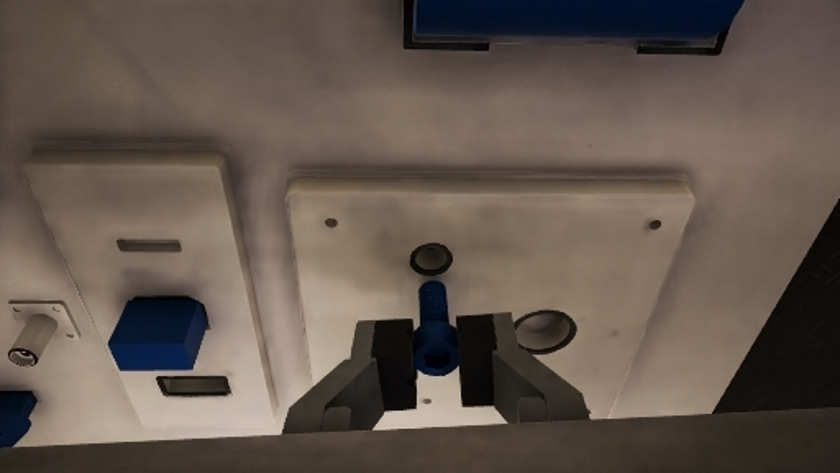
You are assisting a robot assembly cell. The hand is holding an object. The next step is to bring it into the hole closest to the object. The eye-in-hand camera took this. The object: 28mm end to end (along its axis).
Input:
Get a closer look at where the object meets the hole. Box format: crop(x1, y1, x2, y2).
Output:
crop(350, 210, 520, 380)
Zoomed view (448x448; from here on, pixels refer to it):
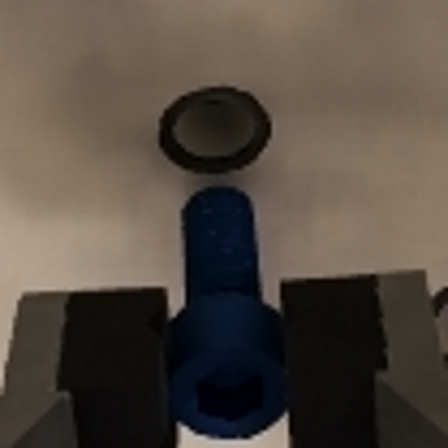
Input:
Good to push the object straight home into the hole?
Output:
No. Tilt the object's back end 6.4° away from the camera, pivoting on its leading end. Move the object 9.8 mm toward the camera. Then slide it straight in.
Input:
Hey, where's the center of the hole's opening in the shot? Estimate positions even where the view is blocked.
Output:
(214, 131)
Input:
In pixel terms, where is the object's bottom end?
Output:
(218, 213)
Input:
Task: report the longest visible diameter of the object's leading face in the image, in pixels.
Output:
72
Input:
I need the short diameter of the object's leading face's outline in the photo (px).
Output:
57
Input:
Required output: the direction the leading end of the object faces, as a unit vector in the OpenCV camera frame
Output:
[-0.02, -0.55, 0.83]
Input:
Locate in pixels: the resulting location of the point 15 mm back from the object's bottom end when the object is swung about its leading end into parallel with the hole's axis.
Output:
(224, 315)
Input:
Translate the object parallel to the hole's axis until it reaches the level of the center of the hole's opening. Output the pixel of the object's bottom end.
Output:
(216, 196)
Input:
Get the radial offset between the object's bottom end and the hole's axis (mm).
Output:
9.8
